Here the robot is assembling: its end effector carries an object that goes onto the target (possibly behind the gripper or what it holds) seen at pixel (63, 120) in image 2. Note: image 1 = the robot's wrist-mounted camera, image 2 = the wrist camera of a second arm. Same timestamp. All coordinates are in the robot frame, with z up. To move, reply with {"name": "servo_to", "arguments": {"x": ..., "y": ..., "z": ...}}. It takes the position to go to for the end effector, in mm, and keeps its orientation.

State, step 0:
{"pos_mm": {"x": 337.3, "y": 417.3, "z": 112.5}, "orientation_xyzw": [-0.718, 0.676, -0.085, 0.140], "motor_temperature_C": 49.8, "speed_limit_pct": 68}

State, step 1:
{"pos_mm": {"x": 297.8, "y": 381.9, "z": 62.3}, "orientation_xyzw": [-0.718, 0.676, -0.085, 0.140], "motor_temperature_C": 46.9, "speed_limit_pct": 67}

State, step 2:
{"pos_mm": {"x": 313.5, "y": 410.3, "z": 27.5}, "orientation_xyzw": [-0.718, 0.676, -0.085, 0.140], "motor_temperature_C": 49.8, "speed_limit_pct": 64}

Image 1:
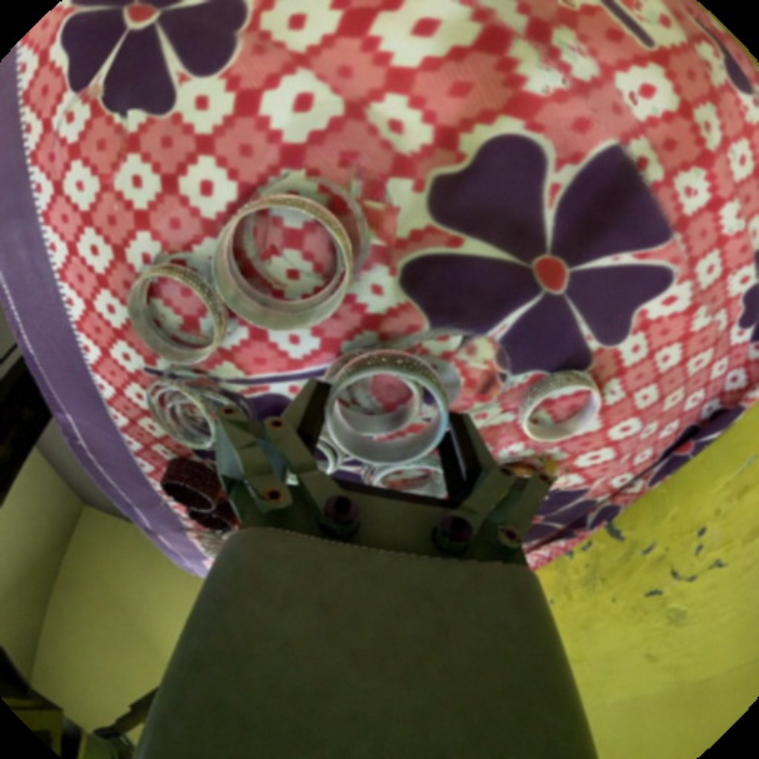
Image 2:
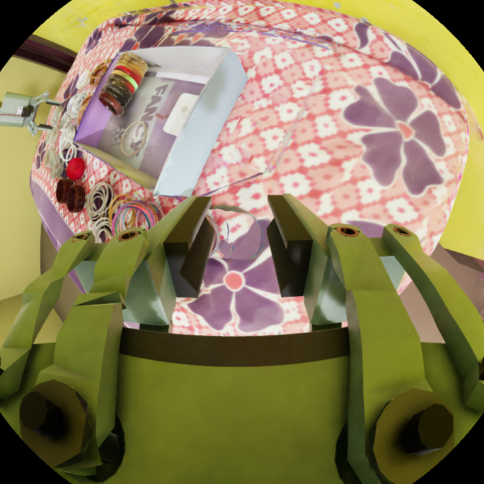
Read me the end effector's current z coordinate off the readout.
27.5

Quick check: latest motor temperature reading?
49.8 C

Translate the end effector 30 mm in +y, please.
{"name": "servo_to", "arguments": {"x": 313.5, "y": 440.3, "z": 27.5}}

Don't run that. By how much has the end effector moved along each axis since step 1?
{"x": 15.7, "y": 28.4, "z": -34.8}
